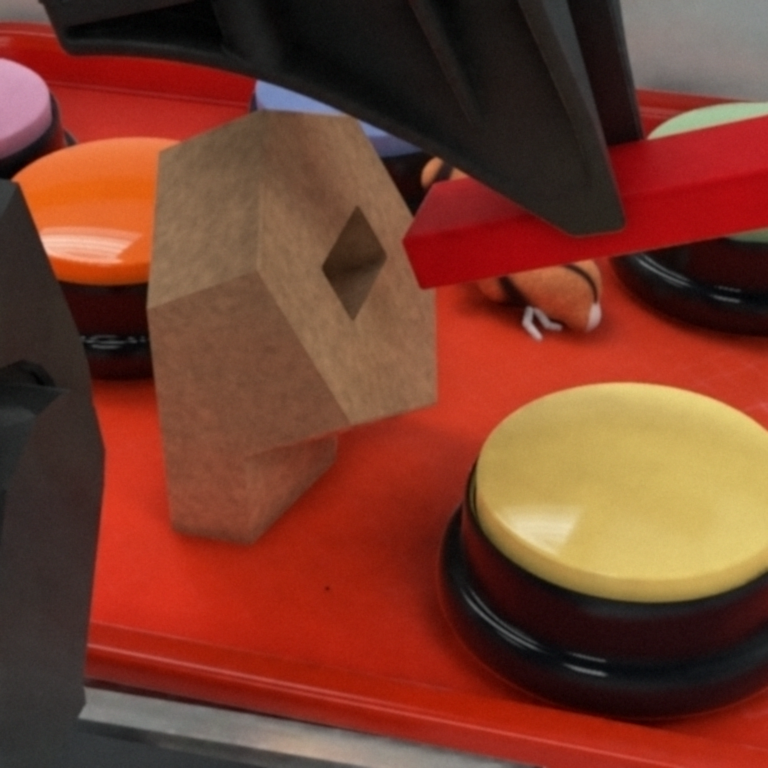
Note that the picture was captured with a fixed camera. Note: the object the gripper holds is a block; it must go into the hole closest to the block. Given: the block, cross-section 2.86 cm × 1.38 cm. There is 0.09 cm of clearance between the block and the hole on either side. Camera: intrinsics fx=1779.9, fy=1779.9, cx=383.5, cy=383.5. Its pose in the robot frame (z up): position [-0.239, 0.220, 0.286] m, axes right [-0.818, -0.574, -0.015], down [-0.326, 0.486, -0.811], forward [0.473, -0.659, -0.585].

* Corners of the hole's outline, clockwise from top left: [357, 203], [388, 256], [353, 323], [320, 268]
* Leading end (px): [425, 236]
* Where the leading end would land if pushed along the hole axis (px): [354, 261]
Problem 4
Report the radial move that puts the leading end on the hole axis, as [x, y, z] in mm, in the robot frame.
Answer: [-0.1, -0.1, -0.2]
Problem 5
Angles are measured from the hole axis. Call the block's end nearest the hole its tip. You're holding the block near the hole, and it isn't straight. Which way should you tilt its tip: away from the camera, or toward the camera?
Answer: away
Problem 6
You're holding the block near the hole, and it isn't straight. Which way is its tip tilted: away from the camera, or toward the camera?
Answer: toward
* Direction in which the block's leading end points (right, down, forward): [-0.90, 0.14, 0.42]
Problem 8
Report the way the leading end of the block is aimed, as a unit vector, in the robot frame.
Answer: [0.89, 0.31, -0.35]
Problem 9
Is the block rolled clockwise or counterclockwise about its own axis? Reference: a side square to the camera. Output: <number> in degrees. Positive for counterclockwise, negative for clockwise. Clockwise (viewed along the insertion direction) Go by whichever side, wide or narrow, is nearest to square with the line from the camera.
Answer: 25
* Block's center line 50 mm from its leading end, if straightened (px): [622, 167]
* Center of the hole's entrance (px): [355, 262]
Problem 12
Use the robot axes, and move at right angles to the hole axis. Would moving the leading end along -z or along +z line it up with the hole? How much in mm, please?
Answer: -z, 0.2 mm
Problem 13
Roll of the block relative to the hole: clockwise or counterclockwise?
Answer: Clockwise
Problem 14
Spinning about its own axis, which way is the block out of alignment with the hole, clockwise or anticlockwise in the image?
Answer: It's out clockwise.
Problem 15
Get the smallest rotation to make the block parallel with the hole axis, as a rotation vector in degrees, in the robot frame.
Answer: [-3, 8, 0]
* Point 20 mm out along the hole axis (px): [427, 236]
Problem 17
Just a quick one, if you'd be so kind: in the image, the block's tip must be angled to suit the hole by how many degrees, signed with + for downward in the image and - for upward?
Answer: +8°
